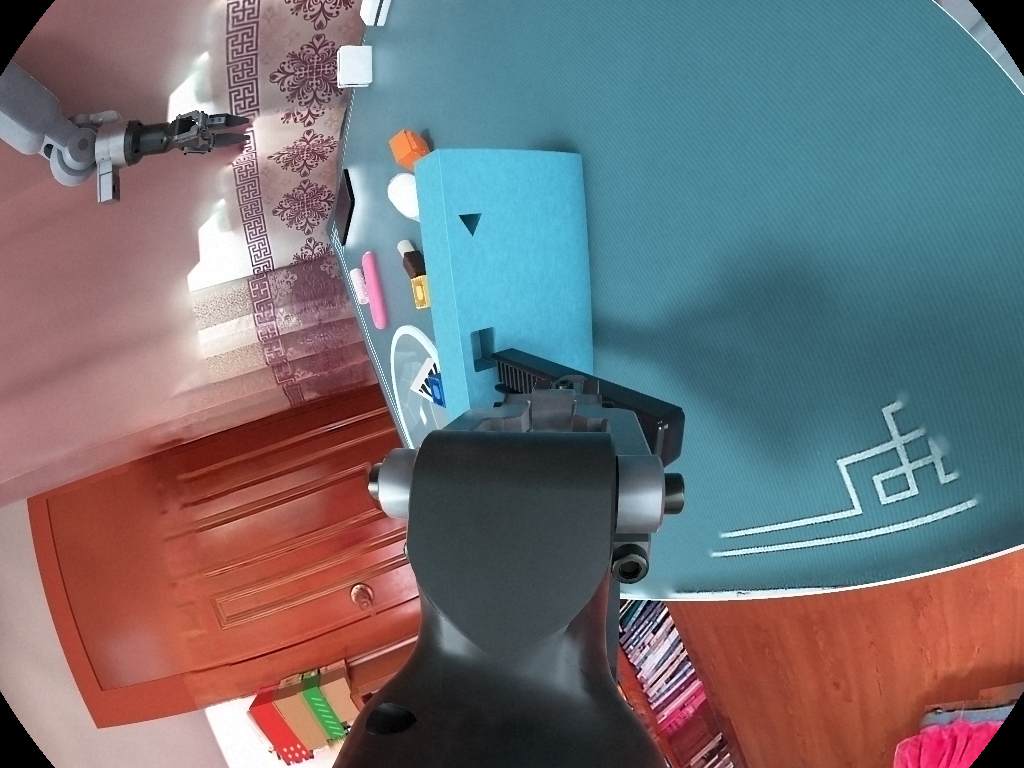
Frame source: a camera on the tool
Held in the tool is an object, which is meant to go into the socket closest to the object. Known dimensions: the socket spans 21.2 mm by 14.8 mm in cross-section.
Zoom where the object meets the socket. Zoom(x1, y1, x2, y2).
zoom(460, 310, 580, 430)
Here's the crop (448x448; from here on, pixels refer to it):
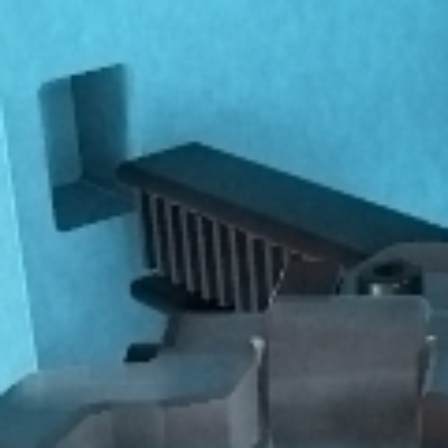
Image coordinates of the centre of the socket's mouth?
(94, 147)
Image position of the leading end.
(161, 219)
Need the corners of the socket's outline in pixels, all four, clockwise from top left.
(36, 83), (132, 60), (147, 207), (56, 235)
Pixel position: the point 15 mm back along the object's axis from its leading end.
(224, 245)
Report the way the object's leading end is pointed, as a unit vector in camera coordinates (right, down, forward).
[-0.57, -0.26, 0.78]
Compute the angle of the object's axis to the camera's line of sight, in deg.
37°
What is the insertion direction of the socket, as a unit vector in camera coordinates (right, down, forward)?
[-0.56, -0.26, 0.79]
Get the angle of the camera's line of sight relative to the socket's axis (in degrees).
33°
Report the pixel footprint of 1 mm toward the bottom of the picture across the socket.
7.4
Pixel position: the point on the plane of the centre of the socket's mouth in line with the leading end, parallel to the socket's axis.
(155, 216)
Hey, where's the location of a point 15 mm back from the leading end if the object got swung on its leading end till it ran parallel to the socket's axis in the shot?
(222, 245)
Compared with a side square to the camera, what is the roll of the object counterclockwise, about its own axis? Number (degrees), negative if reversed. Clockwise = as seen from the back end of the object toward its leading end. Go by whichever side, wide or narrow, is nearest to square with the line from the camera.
34
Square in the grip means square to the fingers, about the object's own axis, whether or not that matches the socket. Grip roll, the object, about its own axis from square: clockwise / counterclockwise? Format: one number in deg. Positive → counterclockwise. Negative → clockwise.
1
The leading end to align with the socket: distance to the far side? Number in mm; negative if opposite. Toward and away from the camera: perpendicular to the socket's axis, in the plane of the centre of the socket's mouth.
-13.7
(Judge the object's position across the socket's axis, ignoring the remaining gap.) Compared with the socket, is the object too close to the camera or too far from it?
Too far
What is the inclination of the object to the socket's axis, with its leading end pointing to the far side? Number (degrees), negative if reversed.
-1
